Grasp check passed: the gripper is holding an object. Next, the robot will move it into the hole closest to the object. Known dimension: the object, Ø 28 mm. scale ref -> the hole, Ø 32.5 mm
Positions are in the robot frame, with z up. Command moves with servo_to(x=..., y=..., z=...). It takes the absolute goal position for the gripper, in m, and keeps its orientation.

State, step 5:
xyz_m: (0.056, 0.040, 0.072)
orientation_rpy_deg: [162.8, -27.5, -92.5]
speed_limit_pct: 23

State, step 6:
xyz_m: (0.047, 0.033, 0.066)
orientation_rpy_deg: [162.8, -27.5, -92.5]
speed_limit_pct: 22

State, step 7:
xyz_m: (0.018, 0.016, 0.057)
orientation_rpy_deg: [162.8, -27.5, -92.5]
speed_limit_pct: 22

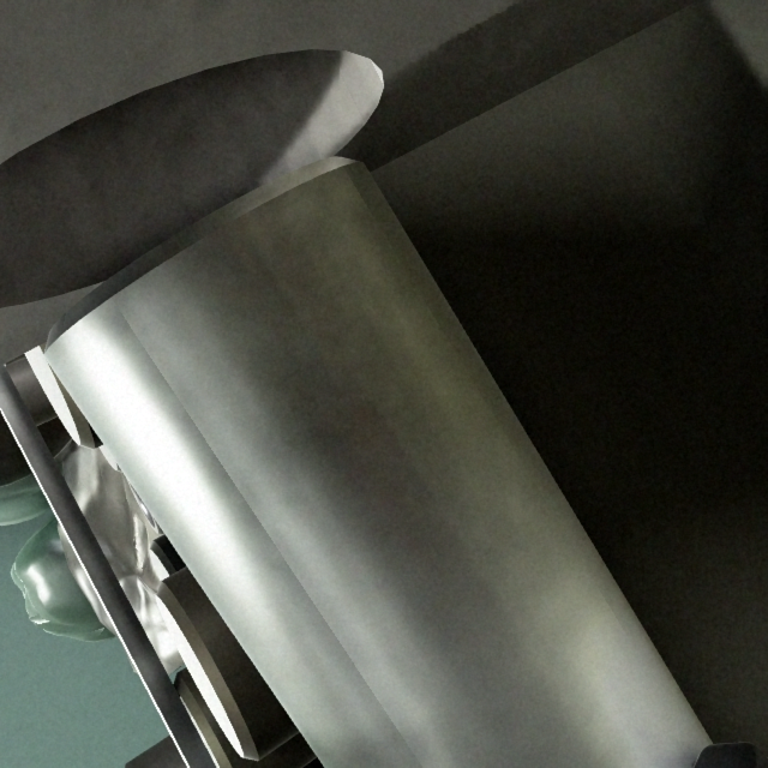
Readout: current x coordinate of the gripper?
0.018 m
